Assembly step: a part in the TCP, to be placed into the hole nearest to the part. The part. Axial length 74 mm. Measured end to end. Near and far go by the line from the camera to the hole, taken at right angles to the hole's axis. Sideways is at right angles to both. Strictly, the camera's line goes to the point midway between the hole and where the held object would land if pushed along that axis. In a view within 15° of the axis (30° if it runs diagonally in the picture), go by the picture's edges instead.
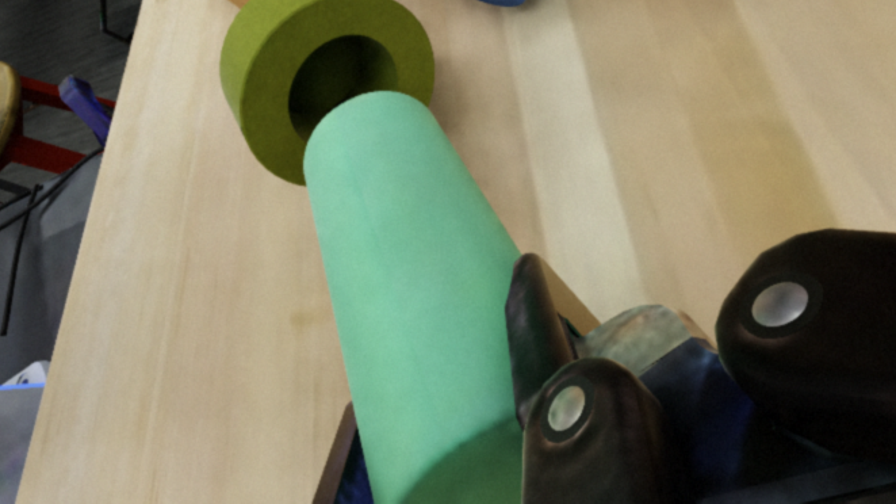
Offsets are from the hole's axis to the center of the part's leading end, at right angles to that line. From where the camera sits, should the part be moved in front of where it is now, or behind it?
behind
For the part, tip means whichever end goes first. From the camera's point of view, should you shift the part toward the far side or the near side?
The far side
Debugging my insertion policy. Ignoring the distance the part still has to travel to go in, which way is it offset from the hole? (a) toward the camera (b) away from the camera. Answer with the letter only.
a
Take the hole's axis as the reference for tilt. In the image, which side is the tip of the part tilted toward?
Right
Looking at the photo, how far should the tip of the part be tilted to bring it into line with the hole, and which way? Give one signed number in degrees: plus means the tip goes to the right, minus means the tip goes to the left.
-12.2°
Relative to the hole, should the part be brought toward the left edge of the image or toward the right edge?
It should be brought toward the right edge.
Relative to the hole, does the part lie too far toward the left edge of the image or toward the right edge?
It lies too far toward the left edge.
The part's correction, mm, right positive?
5.6 mm
